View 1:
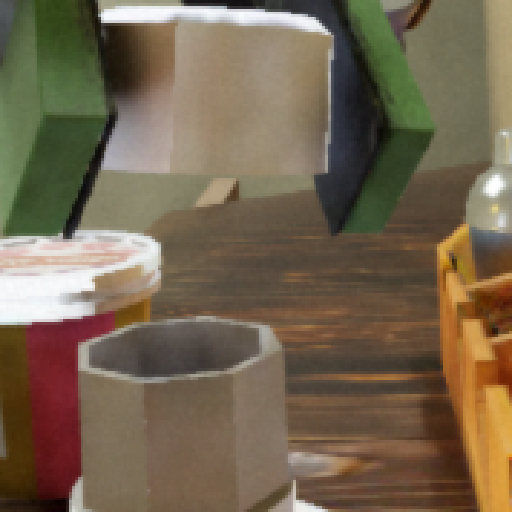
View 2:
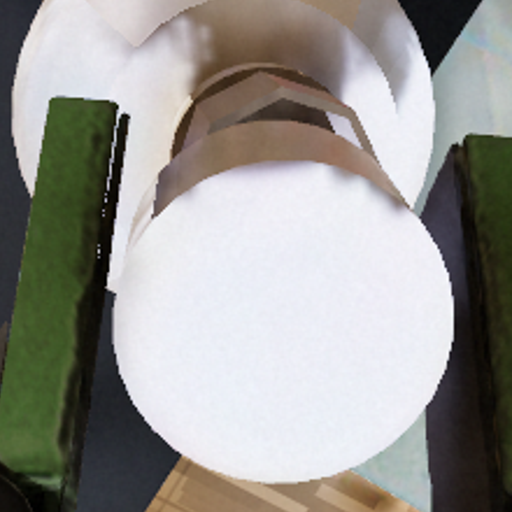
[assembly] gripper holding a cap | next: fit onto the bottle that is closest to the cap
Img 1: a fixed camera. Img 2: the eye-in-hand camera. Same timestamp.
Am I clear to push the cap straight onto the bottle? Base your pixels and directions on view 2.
No. Swing the cap's rear end 6.7 degrees right and 2.1 degrees up in the image, pivoting on its leading end. Shift the cap 6.2 mm right and 3.1 mm up in the image. Then slide it straight on.

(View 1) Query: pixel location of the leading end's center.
[205, 168]

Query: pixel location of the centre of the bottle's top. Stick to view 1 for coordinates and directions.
[179, 345]

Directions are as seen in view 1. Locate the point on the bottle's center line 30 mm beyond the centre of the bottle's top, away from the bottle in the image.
[168, 115]

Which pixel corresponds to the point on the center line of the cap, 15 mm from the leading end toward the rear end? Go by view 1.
[209, 57]

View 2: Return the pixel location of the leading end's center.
[271, 261]

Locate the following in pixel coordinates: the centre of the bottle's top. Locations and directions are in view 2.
[287, 188]

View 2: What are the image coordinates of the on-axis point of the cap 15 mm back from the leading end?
[282, 312]

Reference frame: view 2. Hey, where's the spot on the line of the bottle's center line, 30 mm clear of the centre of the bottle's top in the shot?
[342, 253]

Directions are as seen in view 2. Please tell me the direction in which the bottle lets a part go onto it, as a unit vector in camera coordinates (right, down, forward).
[-0.17, -0.14, 0.98]

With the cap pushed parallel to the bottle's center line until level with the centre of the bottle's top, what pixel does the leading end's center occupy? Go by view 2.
[241, 212]

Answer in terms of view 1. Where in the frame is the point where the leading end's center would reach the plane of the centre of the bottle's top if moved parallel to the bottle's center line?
[212, 331]
